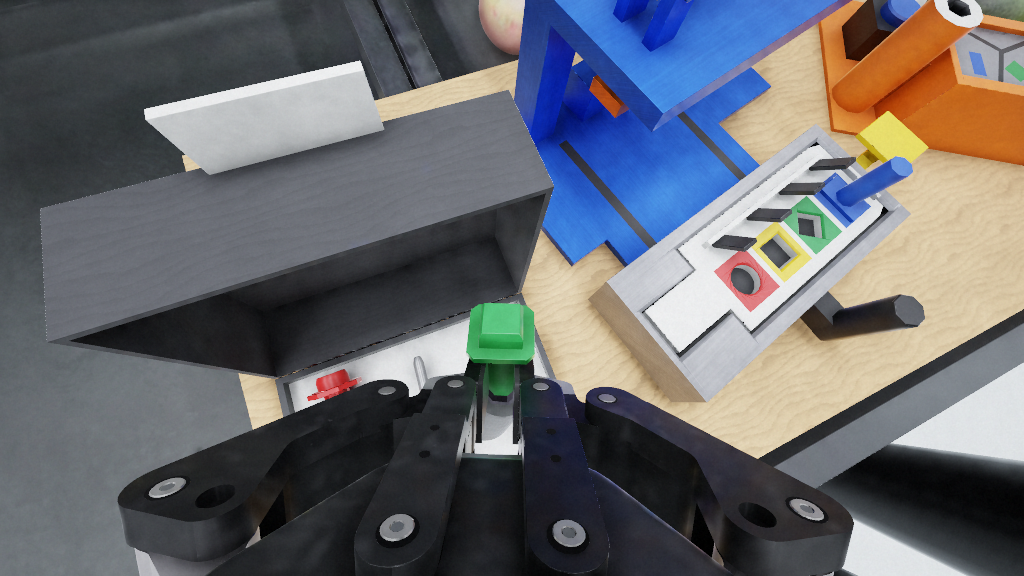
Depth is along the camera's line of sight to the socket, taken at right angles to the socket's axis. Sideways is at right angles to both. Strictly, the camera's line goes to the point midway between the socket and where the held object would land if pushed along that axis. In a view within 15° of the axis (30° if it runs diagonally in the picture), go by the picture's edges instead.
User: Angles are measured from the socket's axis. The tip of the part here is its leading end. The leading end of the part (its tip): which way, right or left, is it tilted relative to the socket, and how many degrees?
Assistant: Right, 13°
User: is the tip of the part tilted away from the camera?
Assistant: no
